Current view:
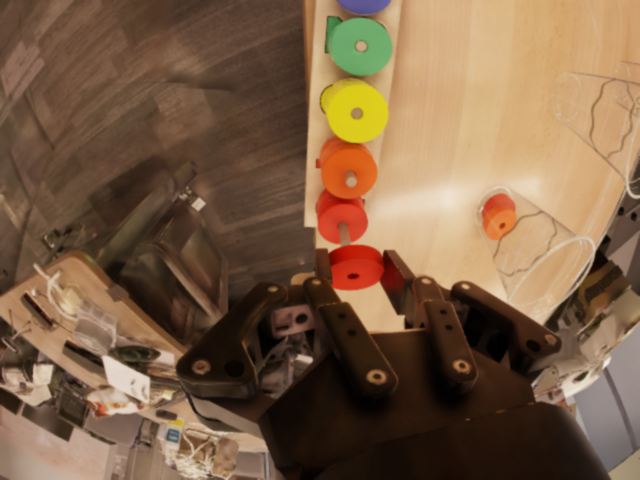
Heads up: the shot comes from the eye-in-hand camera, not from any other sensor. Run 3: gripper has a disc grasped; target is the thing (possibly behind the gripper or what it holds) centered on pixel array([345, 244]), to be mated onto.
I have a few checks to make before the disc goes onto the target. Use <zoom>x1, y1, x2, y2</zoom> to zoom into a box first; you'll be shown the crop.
<zoom>300, 220, 400, 320</zoom>
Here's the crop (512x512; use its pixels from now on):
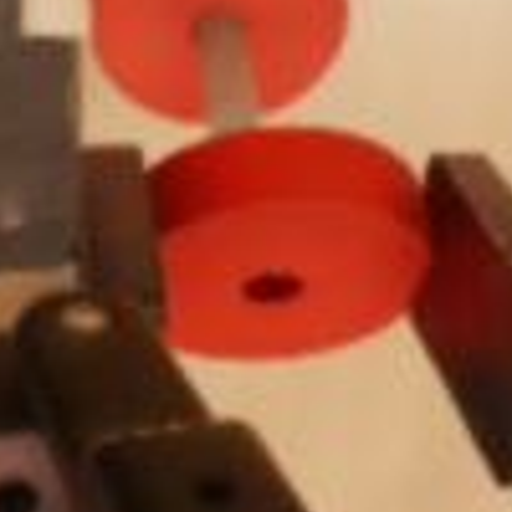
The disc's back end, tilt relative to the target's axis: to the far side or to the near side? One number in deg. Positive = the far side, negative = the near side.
13.4
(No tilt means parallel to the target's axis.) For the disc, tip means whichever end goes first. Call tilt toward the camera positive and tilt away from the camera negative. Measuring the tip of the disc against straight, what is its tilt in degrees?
+13.4°
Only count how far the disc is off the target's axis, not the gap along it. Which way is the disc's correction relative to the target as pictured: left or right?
Left
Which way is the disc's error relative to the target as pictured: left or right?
Right
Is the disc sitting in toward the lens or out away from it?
in
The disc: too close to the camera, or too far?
Too close
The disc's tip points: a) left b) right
b
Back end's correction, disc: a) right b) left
a
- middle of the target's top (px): x=234, y=125
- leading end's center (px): x=268, y=215
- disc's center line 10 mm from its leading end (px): x=277, y=288
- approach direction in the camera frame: [-0.04, -0.63, 0.78]
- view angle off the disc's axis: 57.7°
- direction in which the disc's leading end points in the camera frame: [-0.03, -0.79, 0.61]
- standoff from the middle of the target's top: 21 mm
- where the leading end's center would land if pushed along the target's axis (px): x=248, y=105
